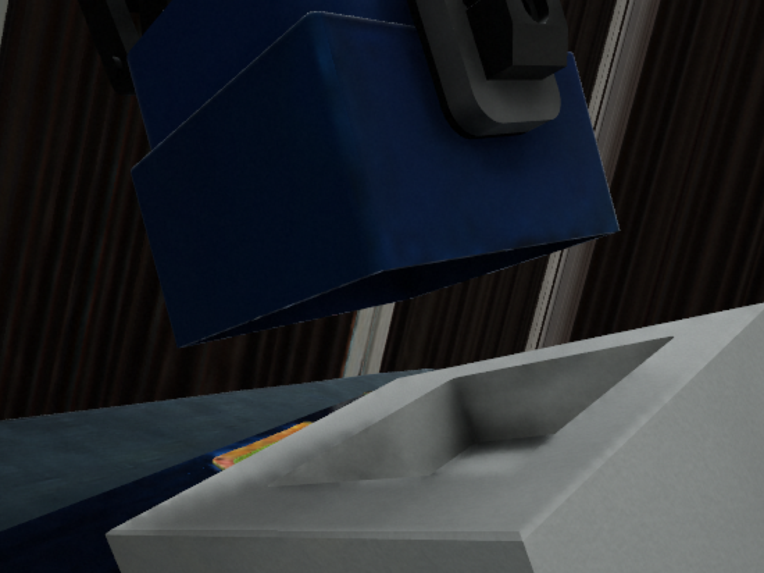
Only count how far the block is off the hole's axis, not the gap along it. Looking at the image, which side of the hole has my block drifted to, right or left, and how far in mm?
Left, 5.7 mm

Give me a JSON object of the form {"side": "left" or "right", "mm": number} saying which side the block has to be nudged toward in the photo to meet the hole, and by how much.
{"side": "right", "mm": 5.7}

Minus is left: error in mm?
-5.7 mm

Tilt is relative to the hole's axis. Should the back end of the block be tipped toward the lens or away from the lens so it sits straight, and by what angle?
Toward the lens, 6°

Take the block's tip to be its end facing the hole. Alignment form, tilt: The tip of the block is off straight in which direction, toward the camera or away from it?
The tip is off straight by 6° toward the camera.

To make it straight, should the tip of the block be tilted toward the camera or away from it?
The tip should be tilted 6° away from the camera.

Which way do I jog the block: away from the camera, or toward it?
away

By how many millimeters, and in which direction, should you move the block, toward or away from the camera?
6.5 mm away from the camera

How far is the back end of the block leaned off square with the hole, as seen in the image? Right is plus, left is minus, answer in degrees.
5°

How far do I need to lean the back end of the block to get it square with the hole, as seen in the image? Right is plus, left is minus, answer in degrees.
-5°
